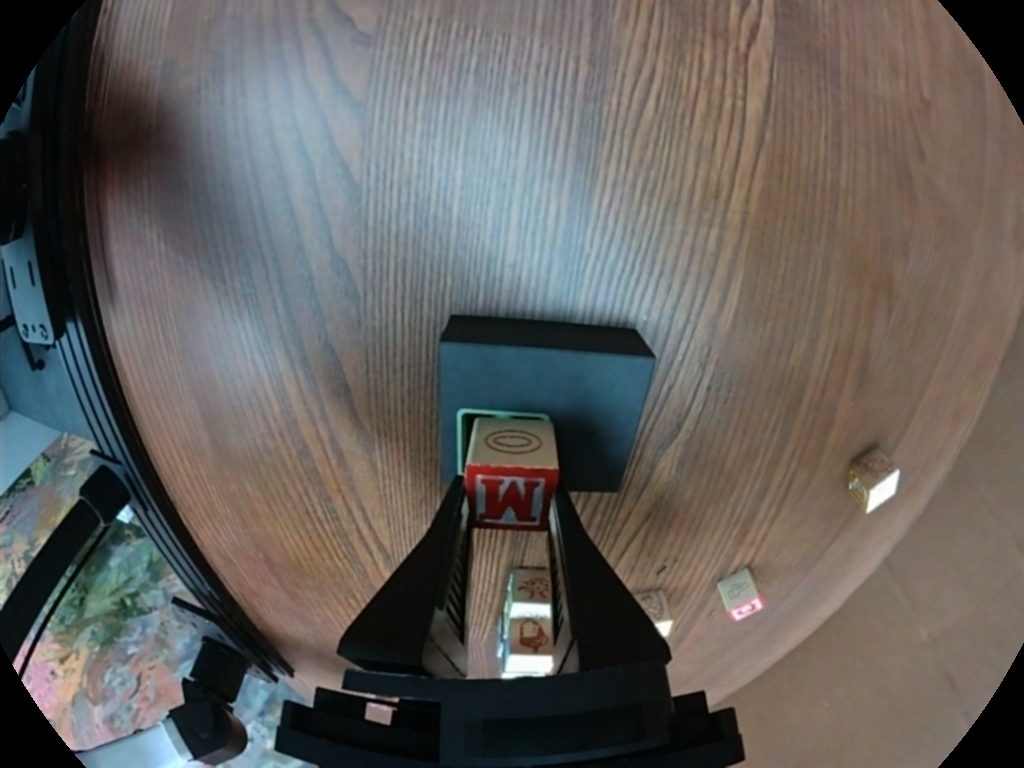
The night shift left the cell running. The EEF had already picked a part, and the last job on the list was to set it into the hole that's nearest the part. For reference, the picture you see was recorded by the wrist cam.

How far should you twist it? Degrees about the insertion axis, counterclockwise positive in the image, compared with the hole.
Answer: -2
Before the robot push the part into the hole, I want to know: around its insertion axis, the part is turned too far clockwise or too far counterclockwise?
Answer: Too far counterclockwise
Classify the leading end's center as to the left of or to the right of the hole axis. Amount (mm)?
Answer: 4.6 mm right
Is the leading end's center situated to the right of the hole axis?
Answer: Yes
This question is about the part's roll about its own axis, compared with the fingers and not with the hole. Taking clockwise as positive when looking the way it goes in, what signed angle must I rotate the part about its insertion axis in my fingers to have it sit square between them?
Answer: -4°
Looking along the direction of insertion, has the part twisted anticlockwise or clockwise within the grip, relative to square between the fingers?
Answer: clockwise
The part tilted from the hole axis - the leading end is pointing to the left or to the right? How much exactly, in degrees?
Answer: 1° right
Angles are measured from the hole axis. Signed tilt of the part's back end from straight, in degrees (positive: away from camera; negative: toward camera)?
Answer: -3°
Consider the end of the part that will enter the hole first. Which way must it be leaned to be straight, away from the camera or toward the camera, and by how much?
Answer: Toward the camera, 3°
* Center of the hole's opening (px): (501, 448)
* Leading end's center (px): (512, 450)
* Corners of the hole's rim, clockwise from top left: (461, 412), (545, 417), (536, 479), (461, 474)
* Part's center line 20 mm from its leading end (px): (511, 482)
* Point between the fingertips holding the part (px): (509, 487)
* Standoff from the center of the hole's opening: 1.2 mm
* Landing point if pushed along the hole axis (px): (512, 448)
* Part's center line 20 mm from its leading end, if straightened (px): (512, 484)
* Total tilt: 3°
